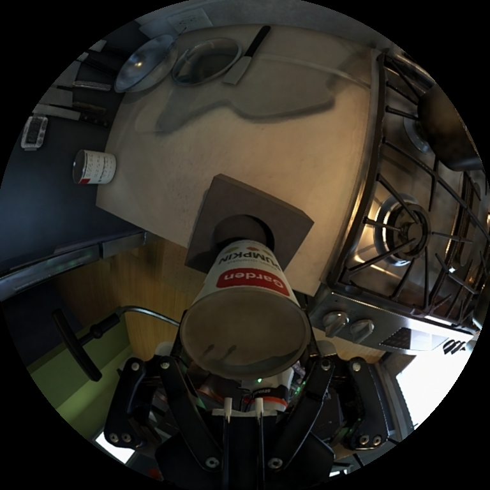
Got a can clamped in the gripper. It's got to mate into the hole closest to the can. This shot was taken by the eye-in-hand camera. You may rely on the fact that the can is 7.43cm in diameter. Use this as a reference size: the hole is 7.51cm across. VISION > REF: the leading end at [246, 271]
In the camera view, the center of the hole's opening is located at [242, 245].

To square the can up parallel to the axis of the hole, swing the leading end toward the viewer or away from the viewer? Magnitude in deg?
Toward, 14 degrees
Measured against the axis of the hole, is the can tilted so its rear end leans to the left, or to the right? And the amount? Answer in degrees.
0 degrees
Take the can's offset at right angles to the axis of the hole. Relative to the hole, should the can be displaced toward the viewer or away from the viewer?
Toward the viewer
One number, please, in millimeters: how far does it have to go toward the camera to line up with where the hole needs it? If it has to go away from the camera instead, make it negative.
+24 mm
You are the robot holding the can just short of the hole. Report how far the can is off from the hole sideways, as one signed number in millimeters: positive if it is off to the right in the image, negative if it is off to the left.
+5 mm
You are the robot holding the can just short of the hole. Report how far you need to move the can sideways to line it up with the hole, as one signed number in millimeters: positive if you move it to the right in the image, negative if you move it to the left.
-5 mm
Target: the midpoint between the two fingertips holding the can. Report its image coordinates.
[245, 310]
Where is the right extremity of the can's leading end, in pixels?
[278, 272]
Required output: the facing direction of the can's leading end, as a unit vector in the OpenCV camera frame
[0.01, -0.23, 0.97]
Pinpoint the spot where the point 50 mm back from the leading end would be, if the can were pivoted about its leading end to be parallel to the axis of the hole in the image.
[245, 304]
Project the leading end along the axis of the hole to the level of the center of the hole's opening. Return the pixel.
[246, 263]
